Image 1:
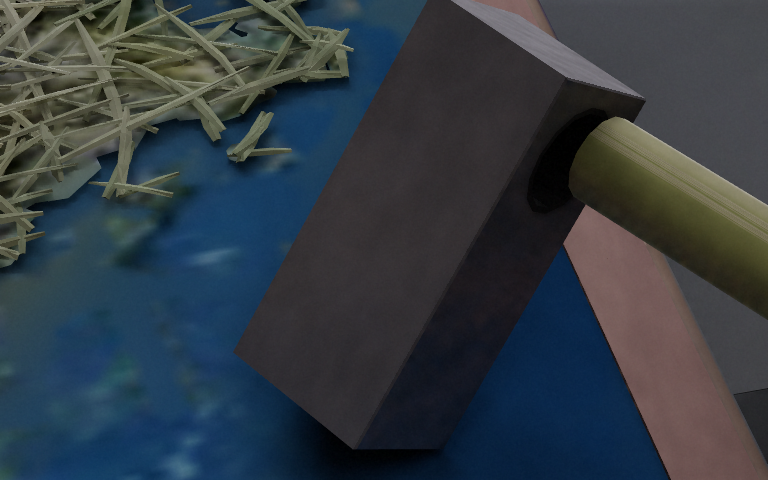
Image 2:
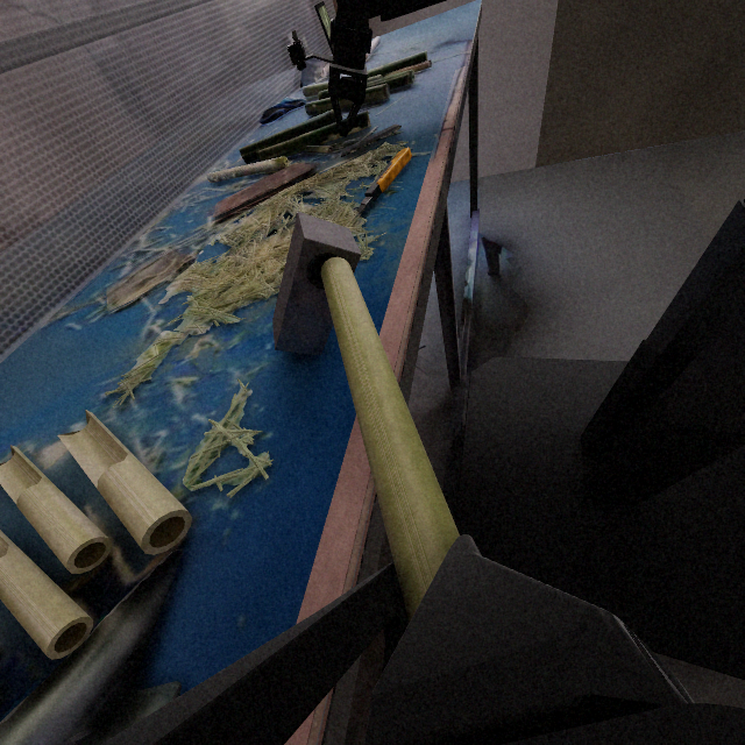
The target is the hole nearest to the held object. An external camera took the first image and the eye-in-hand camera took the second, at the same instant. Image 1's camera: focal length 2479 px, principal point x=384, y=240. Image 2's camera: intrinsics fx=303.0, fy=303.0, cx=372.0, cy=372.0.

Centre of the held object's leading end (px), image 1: x=599, y=157
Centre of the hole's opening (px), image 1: x=568, y=161
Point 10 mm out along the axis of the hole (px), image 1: x=601, y=183
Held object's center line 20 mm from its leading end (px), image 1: x=665, y=198
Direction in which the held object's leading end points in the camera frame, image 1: [-0.70, -0.48, 0.52]
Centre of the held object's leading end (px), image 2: x=336, y=271
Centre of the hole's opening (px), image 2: x=326, y=272
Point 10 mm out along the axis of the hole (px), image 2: x=329, y=279
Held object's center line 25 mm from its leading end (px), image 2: x=342, y=290
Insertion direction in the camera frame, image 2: [-0.26, -0.73, 0.63]
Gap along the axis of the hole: 3.9 mm
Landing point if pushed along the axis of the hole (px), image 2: x=335, y=269
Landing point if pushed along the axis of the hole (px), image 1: x=587, y=149
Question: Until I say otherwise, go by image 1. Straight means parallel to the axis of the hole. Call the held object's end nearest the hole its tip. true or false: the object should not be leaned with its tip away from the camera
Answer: true
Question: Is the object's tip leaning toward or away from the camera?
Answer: It's leaning away from the camera.
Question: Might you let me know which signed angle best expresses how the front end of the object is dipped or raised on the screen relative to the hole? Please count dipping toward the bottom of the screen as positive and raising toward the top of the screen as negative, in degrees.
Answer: +2°
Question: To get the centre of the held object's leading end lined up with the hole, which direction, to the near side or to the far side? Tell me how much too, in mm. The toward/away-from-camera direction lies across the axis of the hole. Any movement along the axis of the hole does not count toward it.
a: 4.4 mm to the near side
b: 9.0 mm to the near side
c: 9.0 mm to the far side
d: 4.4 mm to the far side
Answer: a
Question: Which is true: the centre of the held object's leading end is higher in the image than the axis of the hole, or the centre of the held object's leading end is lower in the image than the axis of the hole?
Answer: Higher
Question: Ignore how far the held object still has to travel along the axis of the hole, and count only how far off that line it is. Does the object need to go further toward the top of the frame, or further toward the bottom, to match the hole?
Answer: Further toward the bottom
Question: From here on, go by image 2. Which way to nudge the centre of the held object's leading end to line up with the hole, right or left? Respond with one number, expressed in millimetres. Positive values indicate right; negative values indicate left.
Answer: -6.4
